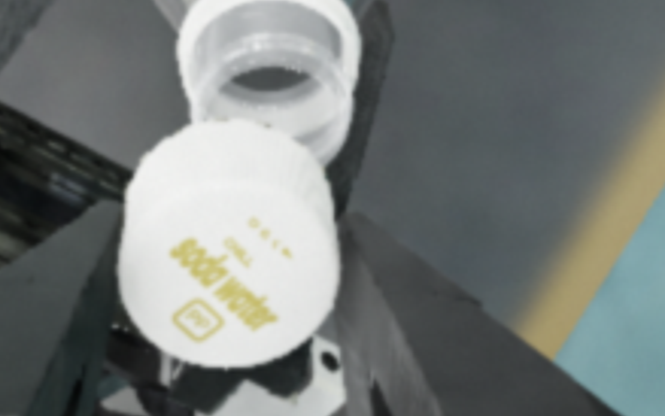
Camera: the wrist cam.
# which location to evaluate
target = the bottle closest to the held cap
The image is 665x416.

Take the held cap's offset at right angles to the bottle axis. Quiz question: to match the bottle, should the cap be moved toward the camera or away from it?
Toward it
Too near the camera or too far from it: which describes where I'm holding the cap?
Too far from it.
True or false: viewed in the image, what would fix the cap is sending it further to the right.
True
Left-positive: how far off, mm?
6.9 mm
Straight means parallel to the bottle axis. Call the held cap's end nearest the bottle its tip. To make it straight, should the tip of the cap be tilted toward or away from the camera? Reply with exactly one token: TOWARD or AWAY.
TOWARD
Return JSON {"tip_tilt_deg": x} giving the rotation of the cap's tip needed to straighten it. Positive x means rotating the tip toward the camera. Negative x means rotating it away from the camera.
{"tip_tilt_deg": 9}
